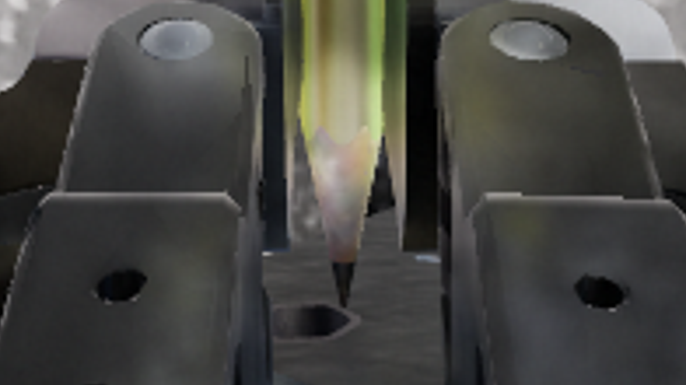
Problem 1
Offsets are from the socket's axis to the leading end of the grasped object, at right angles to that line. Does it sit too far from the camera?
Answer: Yes.

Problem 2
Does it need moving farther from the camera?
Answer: No.

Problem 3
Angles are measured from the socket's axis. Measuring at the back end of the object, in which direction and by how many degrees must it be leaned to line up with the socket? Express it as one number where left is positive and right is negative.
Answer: +3°

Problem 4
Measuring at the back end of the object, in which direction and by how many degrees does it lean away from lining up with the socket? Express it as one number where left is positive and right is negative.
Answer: -3°

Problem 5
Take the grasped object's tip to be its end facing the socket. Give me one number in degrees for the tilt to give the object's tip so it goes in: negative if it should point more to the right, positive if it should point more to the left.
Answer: -3°

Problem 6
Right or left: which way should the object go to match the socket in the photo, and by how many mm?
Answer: Left, 3.8 mm

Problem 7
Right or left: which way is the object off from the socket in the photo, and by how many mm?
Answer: Right, 3.8 mm
